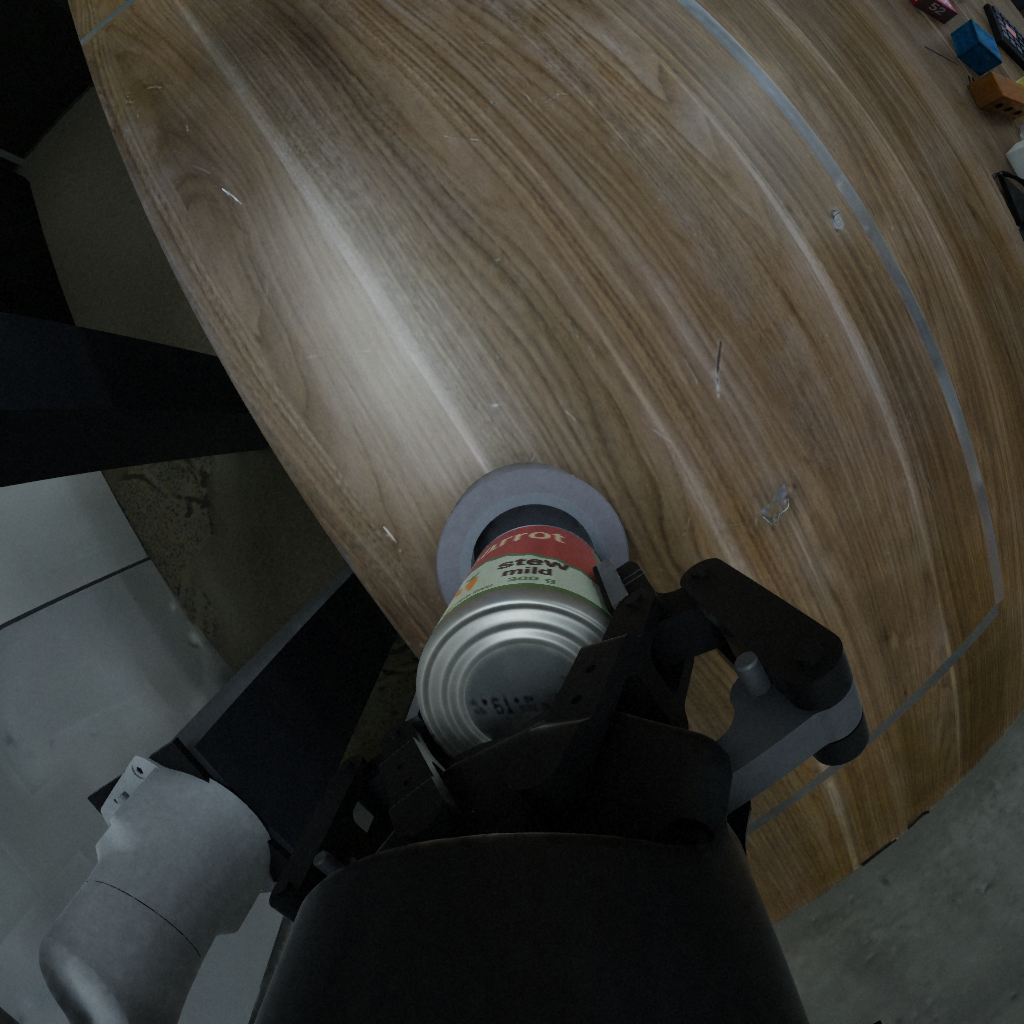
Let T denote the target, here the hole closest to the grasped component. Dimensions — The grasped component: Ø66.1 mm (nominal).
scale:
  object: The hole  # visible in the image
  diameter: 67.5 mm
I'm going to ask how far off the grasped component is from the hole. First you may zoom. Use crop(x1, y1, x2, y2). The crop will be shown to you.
crop(340, 460, 690, 810)
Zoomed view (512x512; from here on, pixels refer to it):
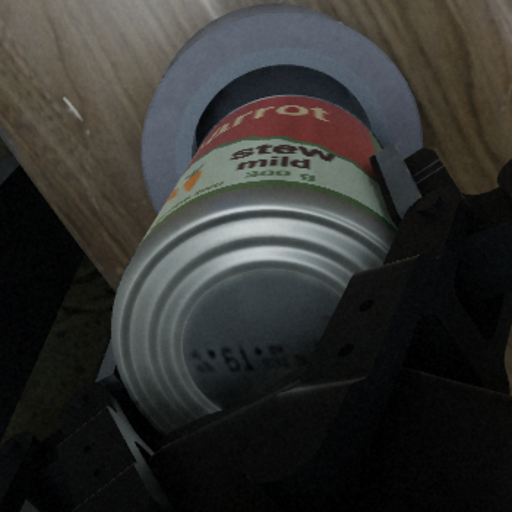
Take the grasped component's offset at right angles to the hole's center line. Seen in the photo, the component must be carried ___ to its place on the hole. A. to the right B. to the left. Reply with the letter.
A
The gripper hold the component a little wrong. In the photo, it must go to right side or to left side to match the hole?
Right side
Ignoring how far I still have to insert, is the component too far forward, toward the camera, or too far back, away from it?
It's too far back.
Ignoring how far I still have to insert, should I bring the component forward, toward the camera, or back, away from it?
I should bring it forward.
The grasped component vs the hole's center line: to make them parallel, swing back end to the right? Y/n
Yes
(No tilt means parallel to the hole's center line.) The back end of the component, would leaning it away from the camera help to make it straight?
Yes
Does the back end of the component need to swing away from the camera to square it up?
Yes
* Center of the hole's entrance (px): (284, 156)
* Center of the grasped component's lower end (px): (290, 194)
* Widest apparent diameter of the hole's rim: 184 px
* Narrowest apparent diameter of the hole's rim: 175 px
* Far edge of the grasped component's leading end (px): (315, 285)
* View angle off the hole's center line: 16 deg
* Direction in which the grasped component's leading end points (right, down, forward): [0.08, -0.15, 0.99]
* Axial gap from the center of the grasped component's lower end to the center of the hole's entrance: 36.2 mm
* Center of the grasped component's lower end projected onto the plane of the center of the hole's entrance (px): (282, 163)
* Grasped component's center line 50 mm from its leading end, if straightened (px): (306, 255)
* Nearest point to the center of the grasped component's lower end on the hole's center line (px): (292, 186)
